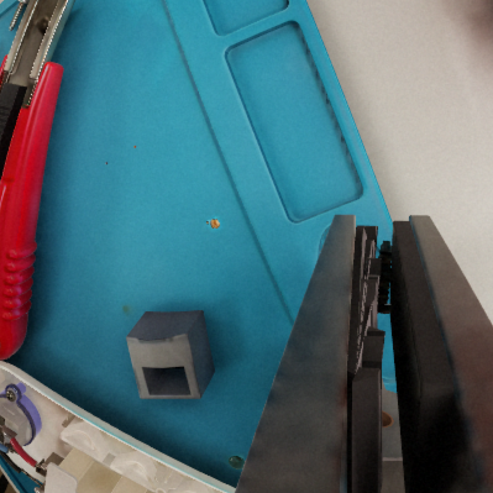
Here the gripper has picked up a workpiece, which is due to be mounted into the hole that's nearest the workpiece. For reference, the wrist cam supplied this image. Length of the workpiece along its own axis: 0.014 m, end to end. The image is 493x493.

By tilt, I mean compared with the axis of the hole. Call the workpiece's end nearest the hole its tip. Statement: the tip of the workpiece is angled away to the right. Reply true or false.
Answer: true
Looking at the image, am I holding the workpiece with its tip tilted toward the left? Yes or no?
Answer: No
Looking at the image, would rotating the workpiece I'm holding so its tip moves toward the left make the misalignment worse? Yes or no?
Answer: No
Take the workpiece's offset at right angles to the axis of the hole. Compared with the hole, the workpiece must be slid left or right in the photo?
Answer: Right
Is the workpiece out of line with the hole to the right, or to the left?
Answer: left
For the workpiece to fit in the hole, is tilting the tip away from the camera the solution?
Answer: Yes
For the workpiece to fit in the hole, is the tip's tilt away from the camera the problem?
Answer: No
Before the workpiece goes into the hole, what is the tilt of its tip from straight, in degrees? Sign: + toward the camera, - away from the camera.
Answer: +13°
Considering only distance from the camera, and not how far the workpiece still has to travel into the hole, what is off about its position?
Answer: It is too far from the camera
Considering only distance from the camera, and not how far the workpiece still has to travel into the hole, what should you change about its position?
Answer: Move it closer to the camera
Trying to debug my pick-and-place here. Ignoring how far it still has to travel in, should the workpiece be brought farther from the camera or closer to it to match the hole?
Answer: Closer
